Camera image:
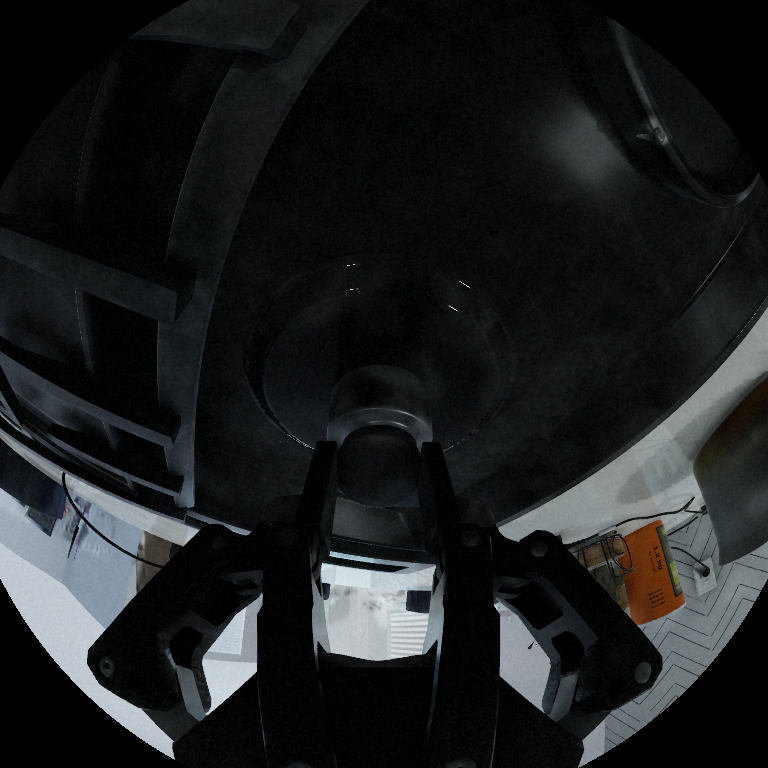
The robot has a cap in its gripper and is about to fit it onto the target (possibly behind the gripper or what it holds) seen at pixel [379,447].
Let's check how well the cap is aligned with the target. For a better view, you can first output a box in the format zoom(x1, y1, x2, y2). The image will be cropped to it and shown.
zoom(300, 340, 460, 500)
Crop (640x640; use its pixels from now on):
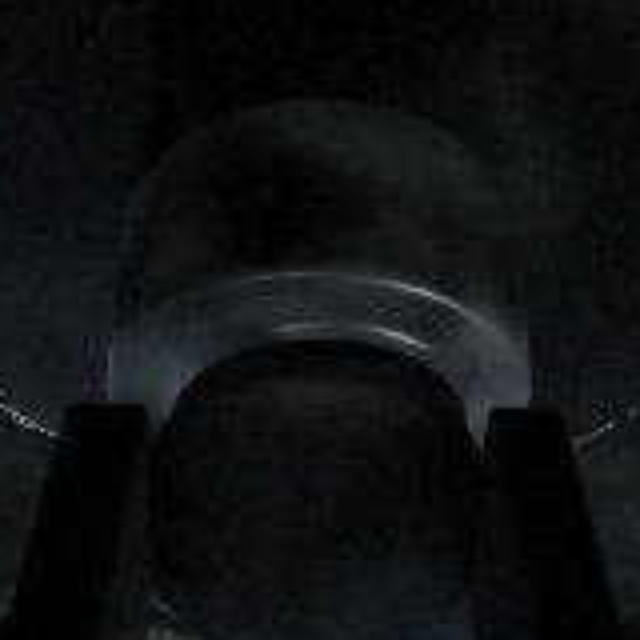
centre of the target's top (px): (317, 430)
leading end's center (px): (314, 504)
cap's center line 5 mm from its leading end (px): (313, 533)
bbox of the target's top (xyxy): [161, 333, 475, 508]
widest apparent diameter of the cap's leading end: 348 px
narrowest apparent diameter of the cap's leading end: 288 px
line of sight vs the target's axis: 56°
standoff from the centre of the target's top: 9 mm
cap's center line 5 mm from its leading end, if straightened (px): (313, 548)
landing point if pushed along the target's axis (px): (314, 429)
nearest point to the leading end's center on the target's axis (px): (317, 506)
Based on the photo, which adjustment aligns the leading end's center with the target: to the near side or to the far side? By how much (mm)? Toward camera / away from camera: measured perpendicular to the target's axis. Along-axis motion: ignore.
0 mm
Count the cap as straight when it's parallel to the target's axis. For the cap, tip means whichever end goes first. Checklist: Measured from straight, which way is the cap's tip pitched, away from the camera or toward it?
The tip is pitched 27° away from the camera.
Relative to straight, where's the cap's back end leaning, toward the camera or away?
It's leaning toward the camera.
